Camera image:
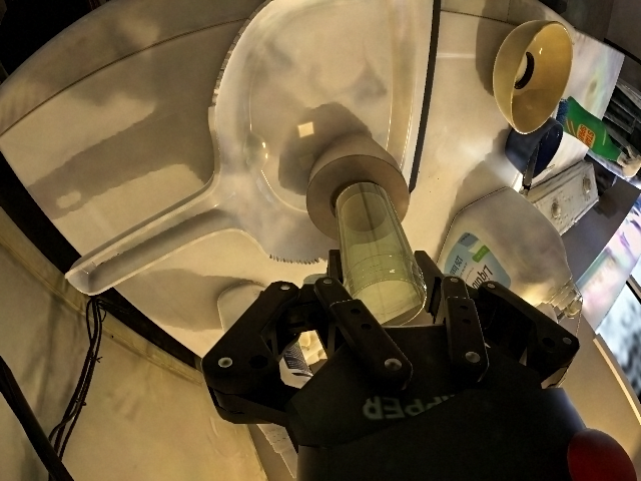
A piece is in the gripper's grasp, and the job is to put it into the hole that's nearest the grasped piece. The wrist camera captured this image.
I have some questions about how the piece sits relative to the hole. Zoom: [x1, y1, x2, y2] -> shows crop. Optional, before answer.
[240, 150, 490, 400]
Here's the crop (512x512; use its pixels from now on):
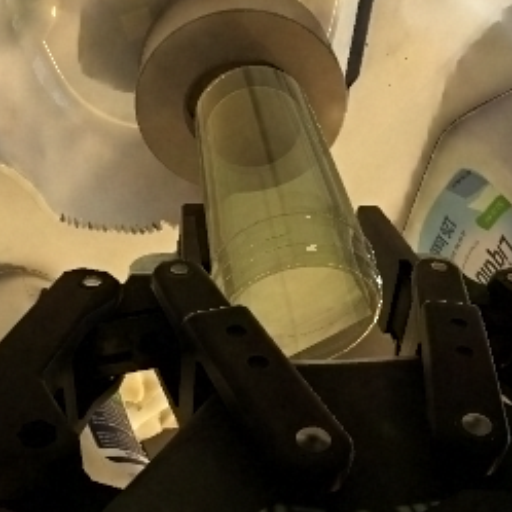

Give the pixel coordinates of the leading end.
(251, 116)

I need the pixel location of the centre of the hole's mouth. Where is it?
(241, 109)

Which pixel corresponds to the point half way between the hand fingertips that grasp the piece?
(278, 230)

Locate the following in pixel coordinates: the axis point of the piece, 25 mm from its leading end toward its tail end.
(260, 151)

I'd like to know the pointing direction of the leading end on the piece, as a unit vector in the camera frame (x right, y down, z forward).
[0.00, -0.59, 0.81]

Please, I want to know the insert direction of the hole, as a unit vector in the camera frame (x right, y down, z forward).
[0.06, -0.62, 0.78]

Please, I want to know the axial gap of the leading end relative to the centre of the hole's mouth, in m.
0.003

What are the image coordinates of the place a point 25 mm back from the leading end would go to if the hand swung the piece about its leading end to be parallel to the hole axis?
(256, 153)

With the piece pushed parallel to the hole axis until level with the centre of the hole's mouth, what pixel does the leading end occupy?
(251, 112)

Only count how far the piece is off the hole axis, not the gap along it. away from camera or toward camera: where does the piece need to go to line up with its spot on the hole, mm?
toward camera, 1 mm

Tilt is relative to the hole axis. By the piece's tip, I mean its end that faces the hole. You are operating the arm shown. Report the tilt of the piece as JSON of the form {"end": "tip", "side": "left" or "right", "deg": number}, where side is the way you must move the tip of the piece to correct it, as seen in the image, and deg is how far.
{"end": "tip", "side": "right", "deg": 4}

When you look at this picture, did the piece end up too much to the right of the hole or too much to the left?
right

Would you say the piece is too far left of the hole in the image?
No
